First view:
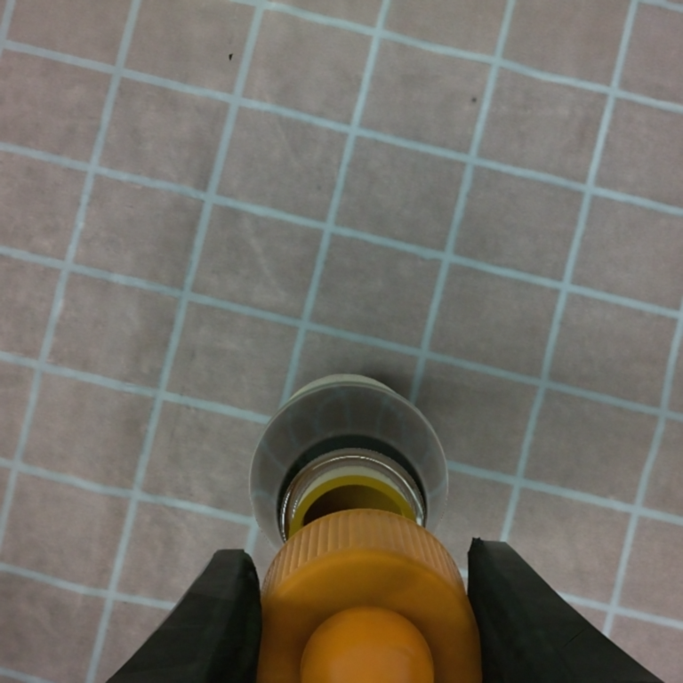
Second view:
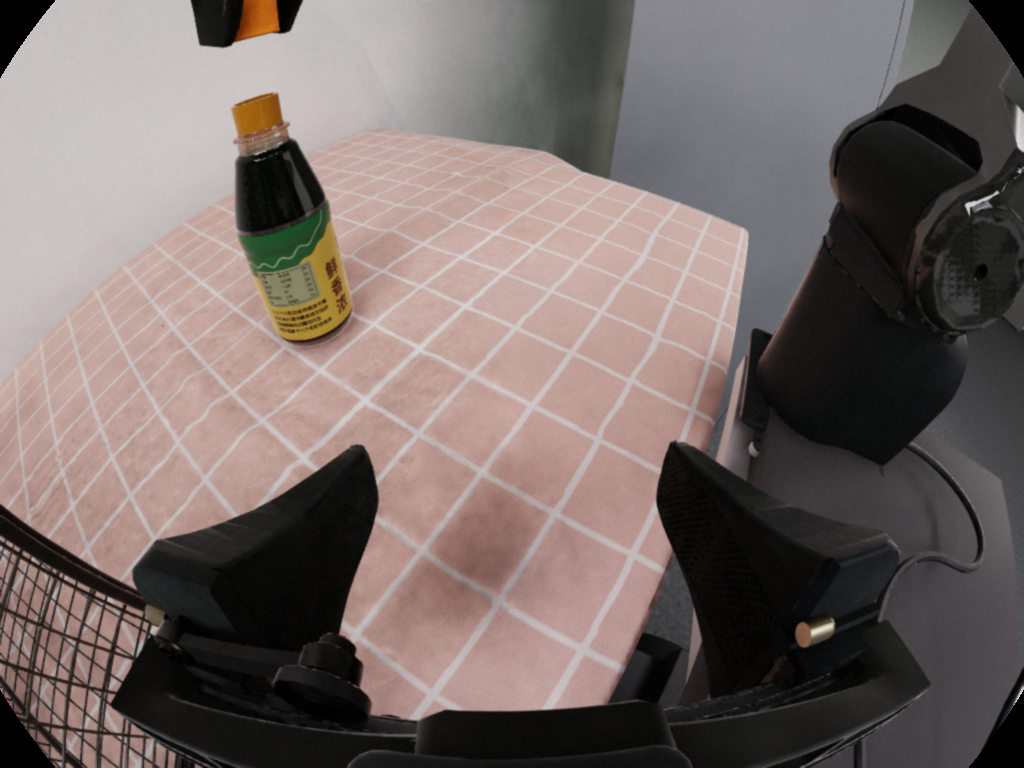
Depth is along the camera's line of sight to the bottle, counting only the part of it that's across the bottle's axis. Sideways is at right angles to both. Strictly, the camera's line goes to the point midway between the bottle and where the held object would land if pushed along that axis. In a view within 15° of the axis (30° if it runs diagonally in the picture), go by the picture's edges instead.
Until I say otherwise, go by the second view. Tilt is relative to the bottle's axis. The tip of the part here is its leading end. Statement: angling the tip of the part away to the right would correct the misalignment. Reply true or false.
true
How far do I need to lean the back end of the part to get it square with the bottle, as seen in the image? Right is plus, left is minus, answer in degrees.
-2°
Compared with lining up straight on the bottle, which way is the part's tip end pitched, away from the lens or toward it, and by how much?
Away from the lens, 2°
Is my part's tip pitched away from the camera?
Yes.
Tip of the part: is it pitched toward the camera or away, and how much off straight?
Away, 2°
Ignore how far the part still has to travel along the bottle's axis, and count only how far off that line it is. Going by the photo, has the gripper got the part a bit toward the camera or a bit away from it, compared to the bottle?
A bit toward the camera, 1.5 mm.
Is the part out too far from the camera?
No
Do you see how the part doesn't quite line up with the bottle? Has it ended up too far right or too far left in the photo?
It's ended up too far right.
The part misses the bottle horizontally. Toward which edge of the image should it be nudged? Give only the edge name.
left
